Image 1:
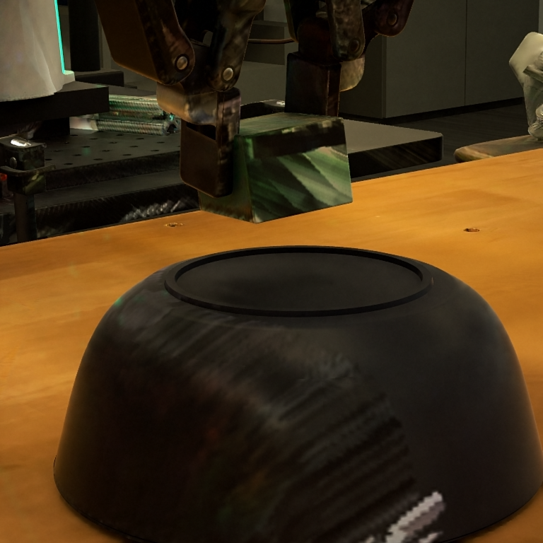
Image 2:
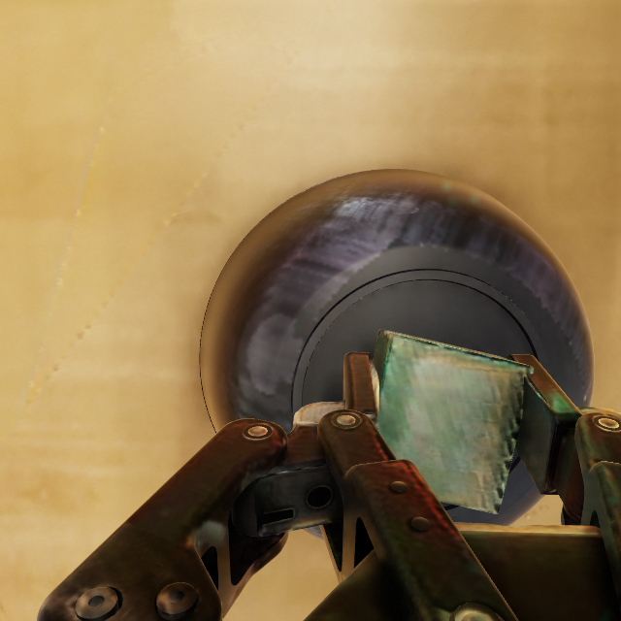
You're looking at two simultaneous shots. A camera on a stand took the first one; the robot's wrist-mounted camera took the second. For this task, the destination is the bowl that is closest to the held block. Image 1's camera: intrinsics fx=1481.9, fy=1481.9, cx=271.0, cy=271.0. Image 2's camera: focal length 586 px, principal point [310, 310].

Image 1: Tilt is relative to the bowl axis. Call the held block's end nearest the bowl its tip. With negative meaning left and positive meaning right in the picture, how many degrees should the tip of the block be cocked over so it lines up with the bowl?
-6°
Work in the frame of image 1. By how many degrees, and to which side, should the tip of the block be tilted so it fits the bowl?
6° to the left
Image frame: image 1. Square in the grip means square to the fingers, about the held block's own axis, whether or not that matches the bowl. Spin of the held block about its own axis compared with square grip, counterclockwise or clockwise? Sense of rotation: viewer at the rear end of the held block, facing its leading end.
clockwise
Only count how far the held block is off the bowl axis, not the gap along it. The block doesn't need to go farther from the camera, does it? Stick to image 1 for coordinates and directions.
No, it doesn't.
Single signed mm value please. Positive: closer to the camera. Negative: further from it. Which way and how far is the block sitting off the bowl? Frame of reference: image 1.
-1.8
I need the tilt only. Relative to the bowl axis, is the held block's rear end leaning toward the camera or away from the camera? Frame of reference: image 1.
away
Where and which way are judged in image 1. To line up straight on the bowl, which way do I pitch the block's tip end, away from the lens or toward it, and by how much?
Away from the lens, 2°
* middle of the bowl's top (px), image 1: [296, 281]
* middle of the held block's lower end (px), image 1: [275, 207]
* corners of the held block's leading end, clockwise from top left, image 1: [199, 211], [295, 191], [354, 202], [253, 224]
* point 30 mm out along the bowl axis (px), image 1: [295, 194]
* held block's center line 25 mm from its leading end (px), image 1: [266, 133]
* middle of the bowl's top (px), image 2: [418, 399]
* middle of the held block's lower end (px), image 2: [424, 405]
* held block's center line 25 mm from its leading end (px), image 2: [441, 425]
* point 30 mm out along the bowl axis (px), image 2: [440, 428]
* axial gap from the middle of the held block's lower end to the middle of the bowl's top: 25.4 mm
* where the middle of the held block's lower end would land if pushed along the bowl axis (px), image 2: [407, 383]
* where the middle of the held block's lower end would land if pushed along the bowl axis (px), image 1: [276, 280]
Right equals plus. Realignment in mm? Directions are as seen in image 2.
3.9 mm
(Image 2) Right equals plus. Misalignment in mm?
-3.9 mm
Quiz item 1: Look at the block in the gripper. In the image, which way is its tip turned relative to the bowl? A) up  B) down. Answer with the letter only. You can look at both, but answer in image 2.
B
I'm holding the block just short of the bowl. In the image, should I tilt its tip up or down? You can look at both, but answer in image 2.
Up
